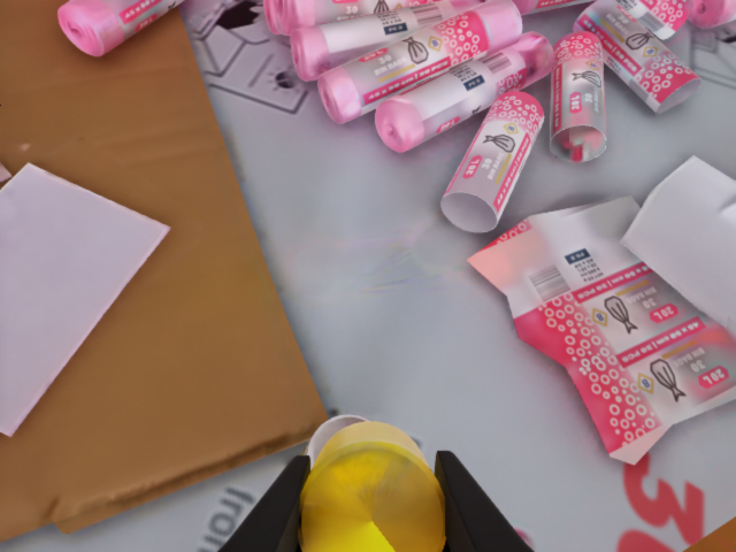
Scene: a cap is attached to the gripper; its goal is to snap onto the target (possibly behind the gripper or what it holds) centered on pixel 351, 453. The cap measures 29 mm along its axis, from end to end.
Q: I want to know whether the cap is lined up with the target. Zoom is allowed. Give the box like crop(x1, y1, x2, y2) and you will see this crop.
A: crop(280, 322, 510, 552)
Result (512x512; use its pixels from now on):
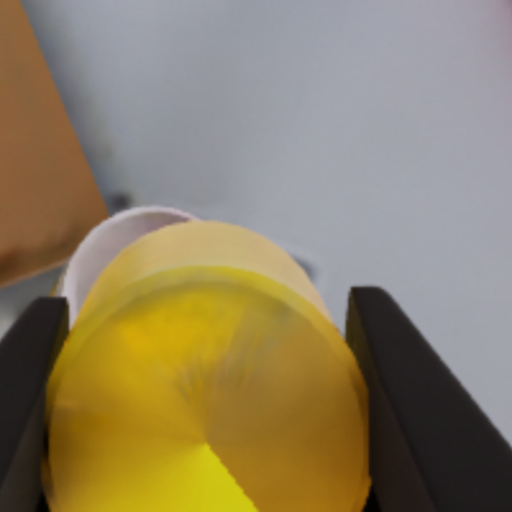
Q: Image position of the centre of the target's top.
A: (159, 292)
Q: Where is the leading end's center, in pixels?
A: (203, 354)
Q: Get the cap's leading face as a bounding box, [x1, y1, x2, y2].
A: [73, 221, 332, 491]
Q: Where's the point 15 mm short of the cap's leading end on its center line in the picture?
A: (204, 394)
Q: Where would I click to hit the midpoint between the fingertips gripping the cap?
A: (205, 346)
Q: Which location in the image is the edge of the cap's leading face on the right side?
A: (332, 359)
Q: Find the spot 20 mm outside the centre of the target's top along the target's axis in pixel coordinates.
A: (179, 253)
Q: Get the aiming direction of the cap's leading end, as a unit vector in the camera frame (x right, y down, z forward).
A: [0.00, 0.14, 0.99]
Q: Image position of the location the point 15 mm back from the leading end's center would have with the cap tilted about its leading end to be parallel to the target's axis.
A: (224, 330)
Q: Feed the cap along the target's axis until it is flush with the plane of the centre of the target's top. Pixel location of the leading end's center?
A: (194, 363)
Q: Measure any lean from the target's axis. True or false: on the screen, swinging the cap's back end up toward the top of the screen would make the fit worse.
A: False
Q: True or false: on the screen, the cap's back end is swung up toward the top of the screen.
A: False
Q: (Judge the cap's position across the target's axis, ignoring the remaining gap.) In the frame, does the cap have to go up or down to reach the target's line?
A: It has to go up in the frame.
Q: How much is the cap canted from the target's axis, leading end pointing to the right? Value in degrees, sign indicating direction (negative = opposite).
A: 6
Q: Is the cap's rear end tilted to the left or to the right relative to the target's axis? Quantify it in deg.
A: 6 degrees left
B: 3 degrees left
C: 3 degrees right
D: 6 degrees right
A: A
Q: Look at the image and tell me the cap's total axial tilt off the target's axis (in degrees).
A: 21
